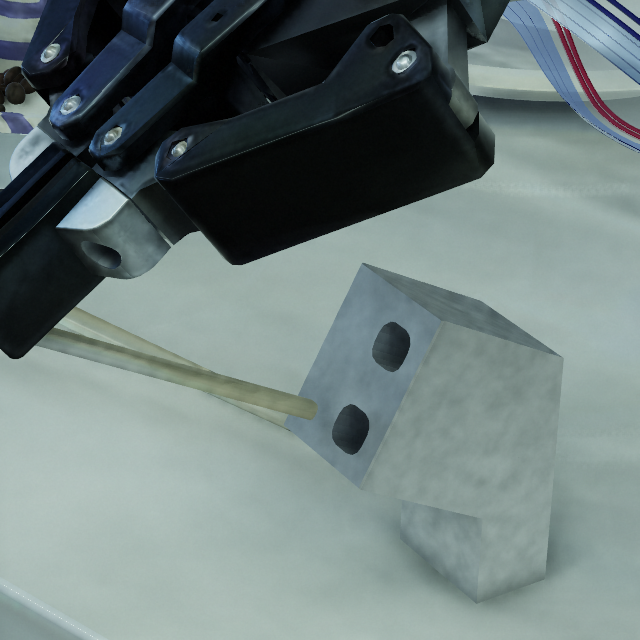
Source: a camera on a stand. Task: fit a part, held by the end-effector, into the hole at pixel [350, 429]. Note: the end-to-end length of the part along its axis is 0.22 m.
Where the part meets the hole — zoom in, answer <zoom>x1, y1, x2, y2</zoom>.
<zoom>200, 350, 370, 520</zoom>
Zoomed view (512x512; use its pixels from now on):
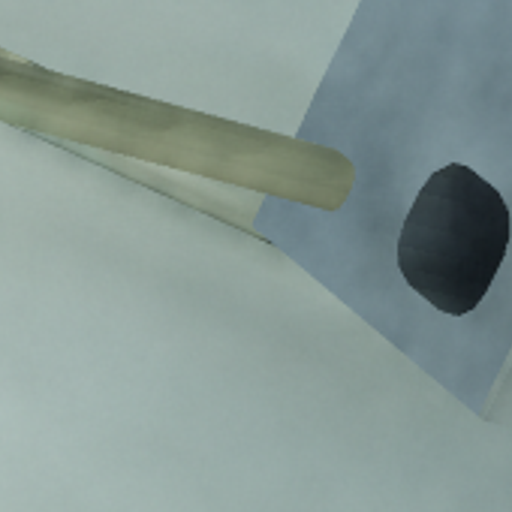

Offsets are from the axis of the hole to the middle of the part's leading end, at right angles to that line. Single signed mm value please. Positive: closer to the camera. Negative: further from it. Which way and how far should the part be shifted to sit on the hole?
8

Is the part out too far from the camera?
Yes

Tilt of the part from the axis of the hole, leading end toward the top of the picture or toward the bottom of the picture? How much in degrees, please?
down, 1°

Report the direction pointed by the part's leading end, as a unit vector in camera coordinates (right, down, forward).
[0.73, 0.23, 0.64]

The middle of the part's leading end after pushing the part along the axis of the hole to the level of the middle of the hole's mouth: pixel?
(393, 195)

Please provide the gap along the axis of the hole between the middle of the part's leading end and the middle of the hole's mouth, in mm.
6 mm

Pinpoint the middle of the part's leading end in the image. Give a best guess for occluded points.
(331, 179)

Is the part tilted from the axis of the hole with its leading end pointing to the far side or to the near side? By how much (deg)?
near side, 1°

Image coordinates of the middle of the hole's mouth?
(453, 240)

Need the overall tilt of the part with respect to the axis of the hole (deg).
1°
